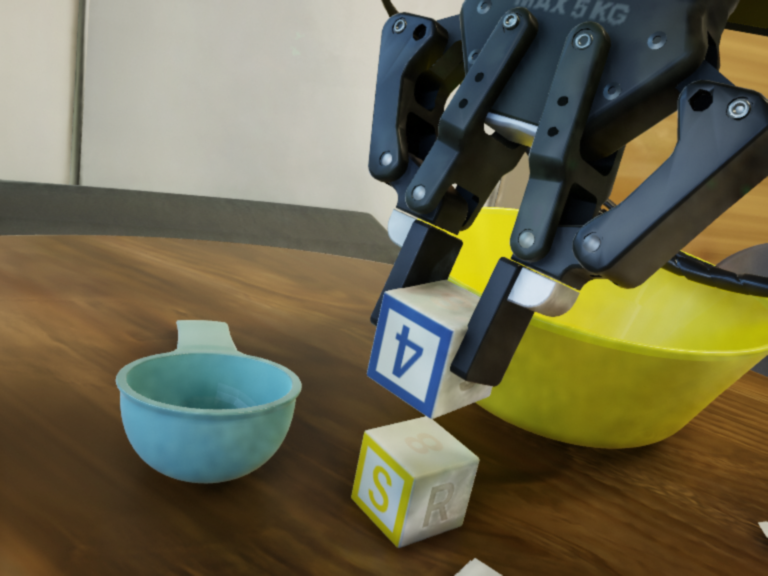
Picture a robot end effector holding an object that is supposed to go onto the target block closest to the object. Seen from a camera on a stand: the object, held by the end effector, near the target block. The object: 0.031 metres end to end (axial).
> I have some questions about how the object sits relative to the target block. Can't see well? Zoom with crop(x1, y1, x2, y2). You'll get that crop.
crop(260, 220, 590, 550)
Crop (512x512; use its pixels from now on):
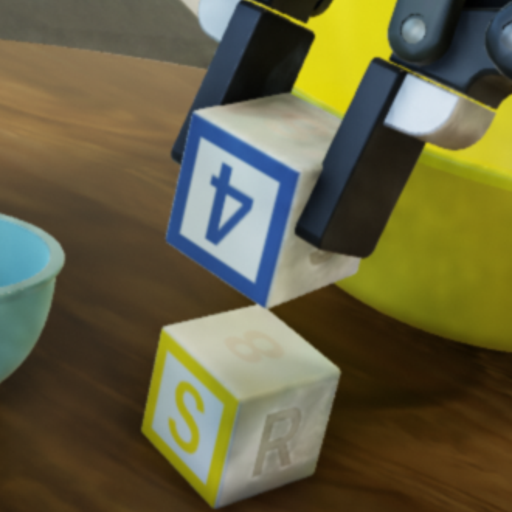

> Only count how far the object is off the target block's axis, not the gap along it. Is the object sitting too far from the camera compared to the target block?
No

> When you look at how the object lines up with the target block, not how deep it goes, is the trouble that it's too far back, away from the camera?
No

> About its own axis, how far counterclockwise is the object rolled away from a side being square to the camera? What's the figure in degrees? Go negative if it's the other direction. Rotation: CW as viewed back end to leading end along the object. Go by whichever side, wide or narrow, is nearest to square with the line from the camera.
-36

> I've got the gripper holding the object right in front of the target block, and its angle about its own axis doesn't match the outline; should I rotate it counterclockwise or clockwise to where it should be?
Rotate it 9° clockwise.

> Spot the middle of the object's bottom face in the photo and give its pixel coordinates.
(260, 258)

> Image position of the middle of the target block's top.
(251, 347)

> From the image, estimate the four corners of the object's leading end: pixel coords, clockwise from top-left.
(161, 242), (256, 213), (359, 274), (265, 312)

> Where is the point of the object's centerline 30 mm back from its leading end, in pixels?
(291, 129)

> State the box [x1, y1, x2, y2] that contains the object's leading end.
[161, 213, 359, 312]

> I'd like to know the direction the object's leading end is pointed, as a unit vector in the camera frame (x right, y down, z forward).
[-0.18, 0.91, 0.36]

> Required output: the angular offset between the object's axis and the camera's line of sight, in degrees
62°

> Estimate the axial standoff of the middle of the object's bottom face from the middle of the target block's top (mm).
25.6 mm

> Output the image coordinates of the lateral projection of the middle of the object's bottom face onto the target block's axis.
(274, 246)

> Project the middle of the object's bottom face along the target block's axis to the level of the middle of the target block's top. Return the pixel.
(237, 360)
